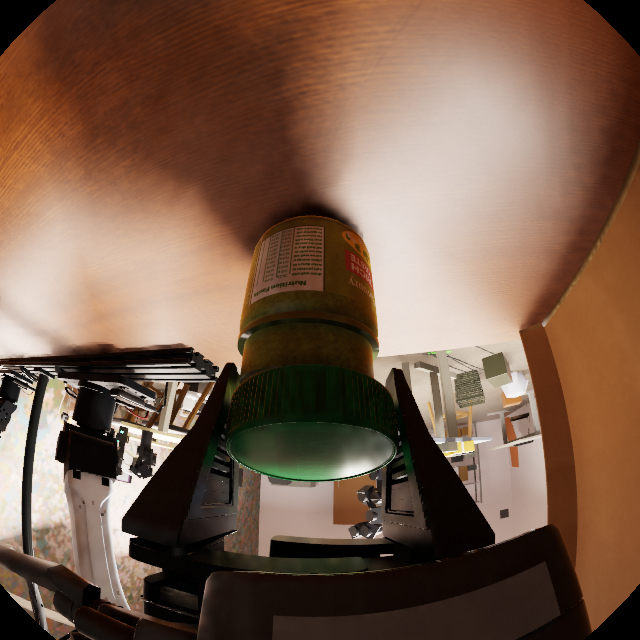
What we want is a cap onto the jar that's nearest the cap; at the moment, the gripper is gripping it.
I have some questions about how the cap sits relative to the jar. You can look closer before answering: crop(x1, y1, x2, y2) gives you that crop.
crop(160, 250, 450, 540)
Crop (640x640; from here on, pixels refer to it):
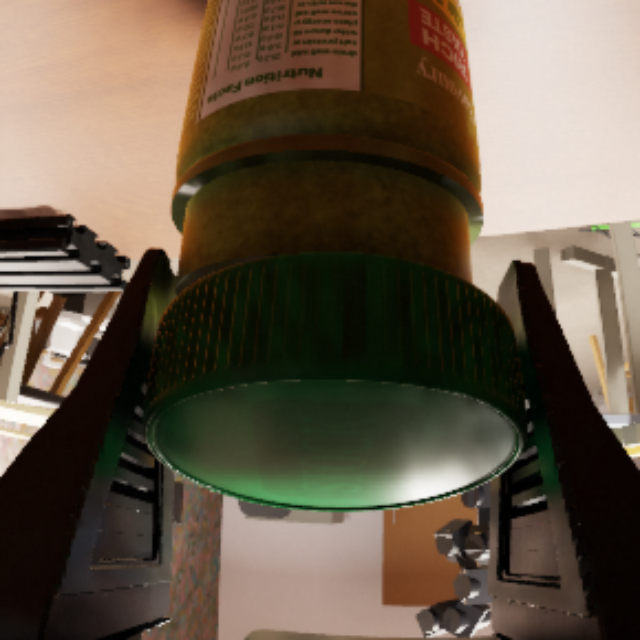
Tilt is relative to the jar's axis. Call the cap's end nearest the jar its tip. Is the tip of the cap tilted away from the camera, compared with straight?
Yes
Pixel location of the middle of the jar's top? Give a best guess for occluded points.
(324, 309)
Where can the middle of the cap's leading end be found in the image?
(335, 363)
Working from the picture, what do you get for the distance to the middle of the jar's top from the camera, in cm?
12.8 cm
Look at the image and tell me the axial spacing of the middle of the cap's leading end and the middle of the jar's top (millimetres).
12.0 mm
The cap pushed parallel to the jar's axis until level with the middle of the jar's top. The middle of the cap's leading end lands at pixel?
(337, 302)
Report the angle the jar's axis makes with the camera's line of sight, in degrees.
74°
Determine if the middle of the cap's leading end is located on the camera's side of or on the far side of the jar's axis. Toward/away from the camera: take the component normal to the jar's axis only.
camera's side
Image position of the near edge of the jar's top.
(324, 254)
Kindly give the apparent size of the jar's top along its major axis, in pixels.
301 px
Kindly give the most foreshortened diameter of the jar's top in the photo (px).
88 px
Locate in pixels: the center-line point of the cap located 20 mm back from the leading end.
(334, 462)
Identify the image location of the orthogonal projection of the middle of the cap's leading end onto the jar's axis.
(322, 367)
